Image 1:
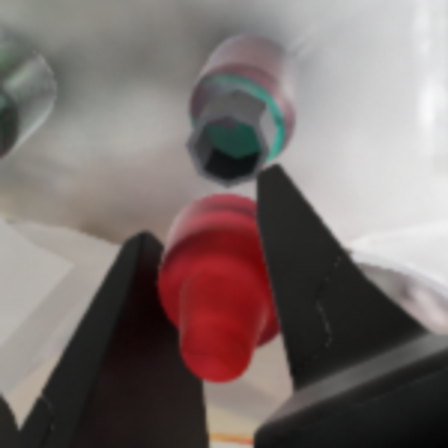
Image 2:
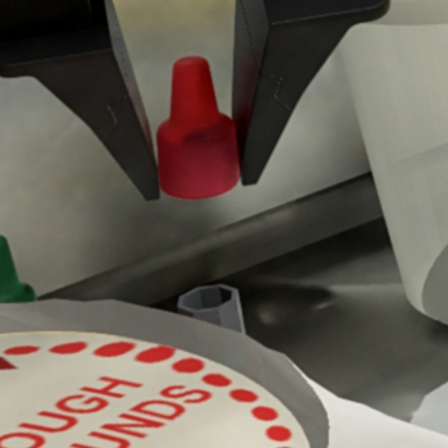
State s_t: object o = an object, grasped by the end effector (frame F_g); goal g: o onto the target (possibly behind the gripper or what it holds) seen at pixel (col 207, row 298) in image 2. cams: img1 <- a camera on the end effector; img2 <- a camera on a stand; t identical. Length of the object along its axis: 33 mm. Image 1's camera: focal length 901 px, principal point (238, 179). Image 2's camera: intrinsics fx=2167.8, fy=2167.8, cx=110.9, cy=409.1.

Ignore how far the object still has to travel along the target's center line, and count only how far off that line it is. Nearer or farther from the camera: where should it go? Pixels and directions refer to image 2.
farther
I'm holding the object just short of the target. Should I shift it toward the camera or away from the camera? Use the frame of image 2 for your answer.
I should shift it away from the camera.
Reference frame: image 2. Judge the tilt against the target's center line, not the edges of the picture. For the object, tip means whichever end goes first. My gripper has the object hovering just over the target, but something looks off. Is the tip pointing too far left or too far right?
Too far left.
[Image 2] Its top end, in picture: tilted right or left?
right
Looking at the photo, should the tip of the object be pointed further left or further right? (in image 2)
It should be pointed further right.
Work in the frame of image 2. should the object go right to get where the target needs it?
no
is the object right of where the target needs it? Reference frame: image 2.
yes
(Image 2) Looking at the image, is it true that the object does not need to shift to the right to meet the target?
Yes
